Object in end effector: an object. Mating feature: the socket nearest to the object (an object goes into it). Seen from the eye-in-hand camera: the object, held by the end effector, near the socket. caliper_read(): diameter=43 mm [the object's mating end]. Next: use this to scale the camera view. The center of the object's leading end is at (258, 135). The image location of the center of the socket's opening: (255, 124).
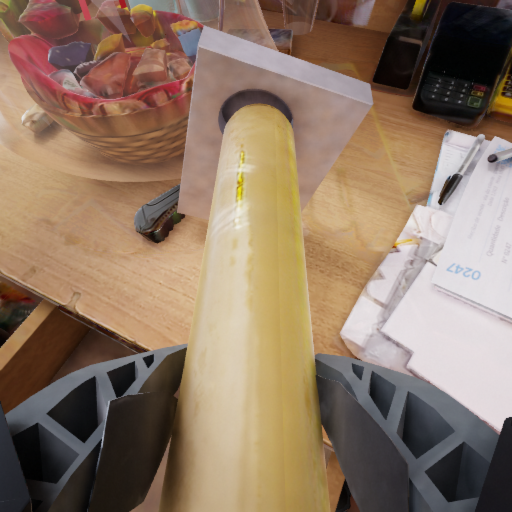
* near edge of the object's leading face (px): (262, 103)
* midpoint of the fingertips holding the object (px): (249, 370)
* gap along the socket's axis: 6.5 mm
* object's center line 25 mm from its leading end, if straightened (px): (255, 164)
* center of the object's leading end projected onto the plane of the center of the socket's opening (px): (259, 129)

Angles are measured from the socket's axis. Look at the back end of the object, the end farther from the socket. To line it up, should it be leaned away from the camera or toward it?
Away

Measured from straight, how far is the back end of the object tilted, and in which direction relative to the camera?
9°, toward the camera

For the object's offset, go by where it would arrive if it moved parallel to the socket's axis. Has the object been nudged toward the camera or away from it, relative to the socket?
Away from it

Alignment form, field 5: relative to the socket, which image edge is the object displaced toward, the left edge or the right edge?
Right edge

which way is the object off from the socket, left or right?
right

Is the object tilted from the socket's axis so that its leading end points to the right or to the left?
left
